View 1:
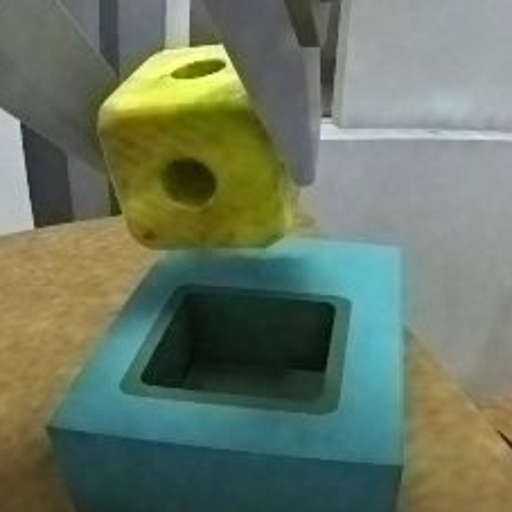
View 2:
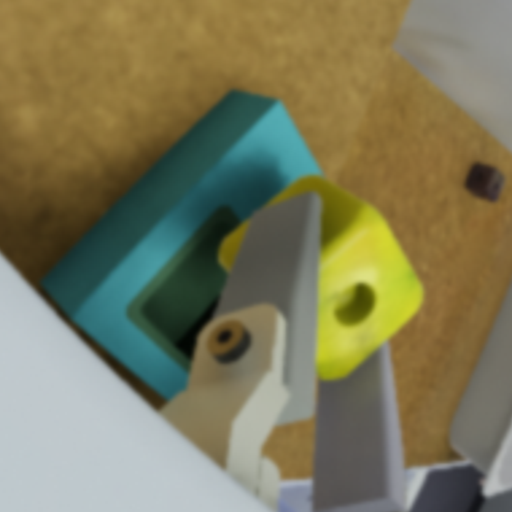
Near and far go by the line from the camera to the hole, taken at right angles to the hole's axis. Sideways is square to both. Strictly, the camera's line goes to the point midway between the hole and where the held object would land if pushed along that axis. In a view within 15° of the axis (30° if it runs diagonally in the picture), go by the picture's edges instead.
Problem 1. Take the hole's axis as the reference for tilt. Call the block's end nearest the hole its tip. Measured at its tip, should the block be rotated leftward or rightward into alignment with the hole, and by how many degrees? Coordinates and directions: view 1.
Leftward, 9°

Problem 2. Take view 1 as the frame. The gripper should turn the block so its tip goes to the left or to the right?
So the tip goes to the left.

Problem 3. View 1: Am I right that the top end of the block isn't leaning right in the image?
Yes

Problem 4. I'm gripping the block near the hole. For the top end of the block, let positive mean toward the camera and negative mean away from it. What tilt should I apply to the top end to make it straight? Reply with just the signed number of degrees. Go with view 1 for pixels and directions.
-10

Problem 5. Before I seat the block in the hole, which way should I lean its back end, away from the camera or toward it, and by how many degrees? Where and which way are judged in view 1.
Away from the camera, by 10 degrees.

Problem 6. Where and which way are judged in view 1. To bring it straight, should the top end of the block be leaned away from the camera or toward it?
Lean it 10 degrees away from the camera.

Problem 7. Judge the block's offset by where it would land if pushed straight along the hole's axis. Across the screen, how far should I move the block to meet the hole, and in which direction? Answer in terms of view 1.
3.4 mm to the right

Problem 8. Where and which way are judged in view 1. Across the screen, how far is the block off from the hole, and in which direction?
3.4 mm to the left

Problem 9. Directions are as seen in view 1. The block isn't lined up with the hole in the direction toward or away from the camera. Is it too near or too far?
Too far

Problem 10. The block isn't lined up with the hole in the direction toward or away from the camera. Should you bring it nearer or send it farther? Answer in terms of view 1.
Nearer

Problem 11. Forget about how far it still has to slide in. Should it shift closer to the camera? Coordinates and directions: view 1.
Yes
